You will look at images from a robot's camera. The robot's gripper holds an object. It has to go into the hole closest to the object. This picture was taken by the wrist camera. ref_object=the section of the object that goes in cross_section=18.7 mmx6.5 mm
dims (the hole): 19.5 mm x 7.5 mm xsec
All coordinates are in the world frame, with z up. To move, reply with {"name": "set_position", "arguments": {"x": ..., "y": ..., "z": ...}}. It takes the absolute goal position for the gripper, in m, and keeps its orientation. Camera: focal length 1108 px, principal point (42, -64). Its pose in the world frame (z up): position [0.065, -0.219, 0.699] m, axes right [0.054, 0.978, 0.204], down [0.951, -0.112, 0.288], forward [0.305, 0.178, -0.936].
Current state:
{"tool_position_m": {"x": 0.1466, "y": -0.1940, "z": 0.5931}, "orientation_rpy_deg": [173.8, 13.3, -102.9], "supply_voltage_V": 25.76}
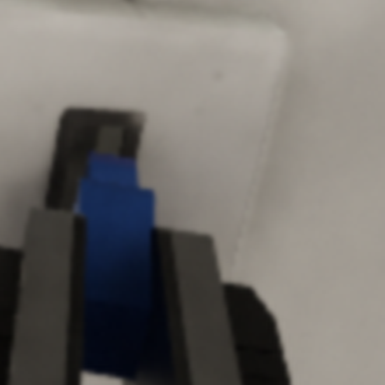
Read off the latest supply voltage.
25.76 V
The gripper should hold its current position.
{"name": "set_position", "arguments": {"x": 0.1466, "y": -0.1940, "z": 0.5931}}
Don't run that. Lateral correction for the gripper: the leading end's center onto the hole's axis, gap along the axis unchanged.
{"name": "set_position", "arguments": {"x": 0.1446, "y": -0.1945, "z": 0.5931}}
